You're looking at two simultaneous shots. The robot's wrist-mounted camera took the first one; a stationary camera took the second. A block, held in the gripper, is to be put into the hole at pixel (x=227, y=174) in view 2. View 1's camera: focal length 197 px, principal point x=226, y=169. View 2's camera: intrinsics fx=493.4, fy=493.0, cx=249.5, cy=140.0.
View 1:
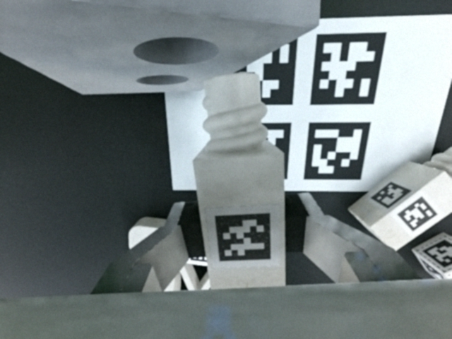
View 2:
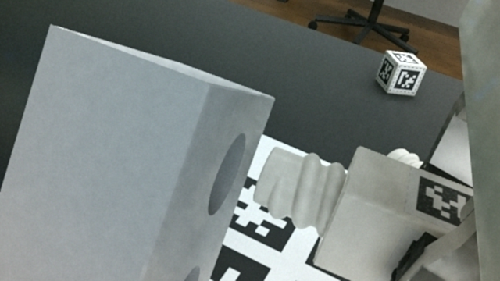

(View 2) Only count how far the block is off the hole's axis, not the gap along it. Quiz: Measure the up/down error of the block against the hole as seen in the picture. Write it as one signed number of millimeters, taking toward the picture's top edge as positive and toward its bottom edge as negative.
+4.5 mm

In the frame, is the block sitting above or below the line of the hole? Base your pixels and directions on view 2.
Above

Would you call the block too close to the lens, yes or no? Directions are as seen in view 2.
No

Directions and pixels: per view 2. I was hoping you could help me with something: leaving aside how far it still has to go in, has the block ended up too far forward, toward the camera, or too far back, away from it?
back

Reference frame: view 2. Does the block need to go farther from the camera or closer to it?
Closer to the camera, by 17.3 mm.
